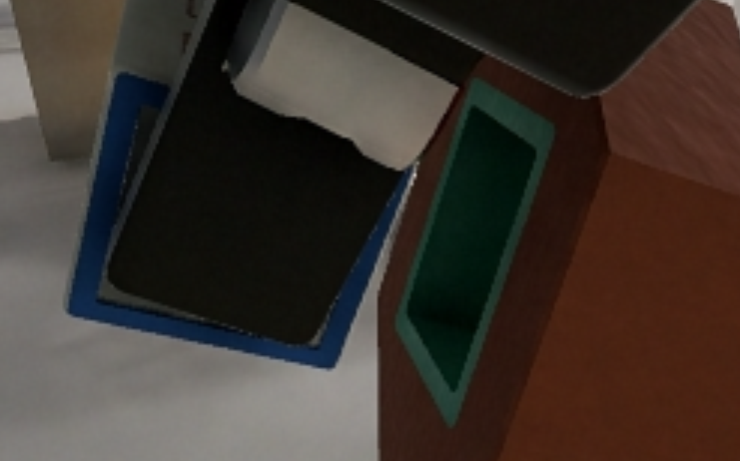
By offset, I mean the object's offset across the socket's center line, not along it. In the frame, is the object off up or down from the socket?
up

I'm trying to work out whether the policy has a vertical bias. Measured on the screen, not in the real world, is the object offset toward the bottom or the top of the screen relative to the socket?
Top

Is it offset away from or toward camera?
Toward

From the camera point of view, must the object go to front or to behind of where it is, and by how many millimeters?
To behind, 3 mm
